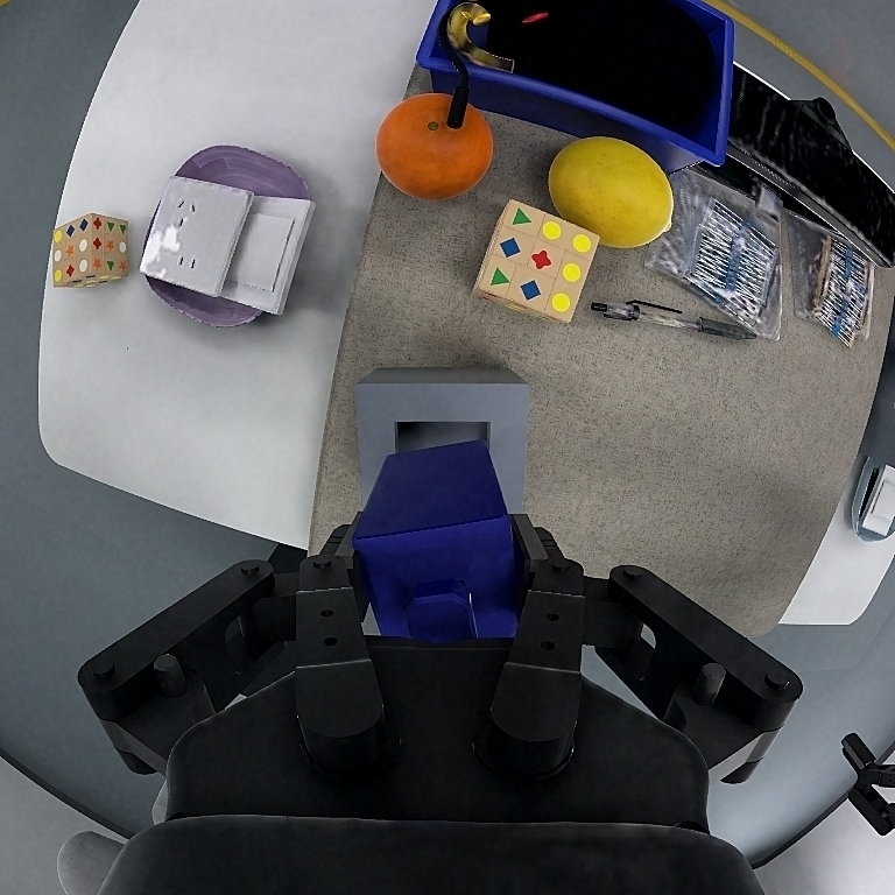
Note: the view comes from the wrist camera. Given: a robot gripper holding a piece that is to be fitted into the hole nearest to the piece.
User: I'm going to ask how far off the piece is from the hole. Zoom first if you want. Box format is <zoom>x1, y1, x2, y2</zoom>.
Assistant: <zoom>270, 360, 610, 700</zoom>
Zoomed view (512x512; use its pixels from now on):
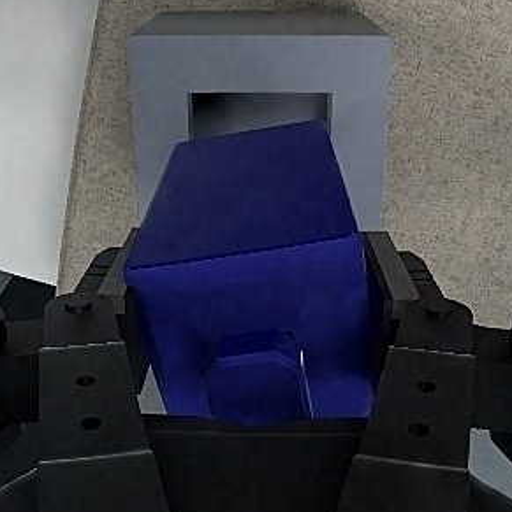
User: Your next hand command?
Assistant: Twist the piece 10 degrees clockwise, as seen from its tail end. Then push it straight in.
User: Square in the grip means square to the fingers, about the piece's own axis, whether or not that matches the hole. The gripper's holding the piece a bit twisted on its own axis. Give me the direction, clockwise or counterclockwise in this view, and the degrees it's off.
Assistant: Counterclockwise, 11°
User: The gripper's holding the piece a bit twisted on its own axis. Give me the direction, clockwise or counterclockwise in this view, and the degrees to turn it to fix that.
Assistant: Clockwise, 11°
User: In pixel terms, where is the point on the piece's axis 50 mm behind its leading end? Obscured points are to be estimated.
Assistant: (260, 282)
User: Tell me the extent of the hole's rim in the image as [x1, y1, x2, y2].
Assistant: [186, 91, 332, 225]
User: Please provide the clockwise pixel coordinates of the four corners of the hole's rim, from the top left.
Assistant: (186, 91), (332, 91), (328, 224), (191, 225)
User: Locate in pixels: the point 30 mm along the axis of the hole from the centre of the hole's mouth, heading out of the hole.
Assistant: (259, 193)
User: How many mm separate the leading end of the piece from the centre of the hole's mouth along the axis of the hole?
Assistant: 35 mm
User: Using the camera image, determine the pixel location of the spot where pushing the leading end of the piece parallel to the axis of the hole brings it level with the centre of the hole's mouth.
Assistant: (261, 161)
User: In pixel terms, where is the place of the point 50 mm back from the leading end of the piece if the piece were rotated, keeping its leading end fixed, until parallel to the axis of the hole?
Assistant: (262, 282)
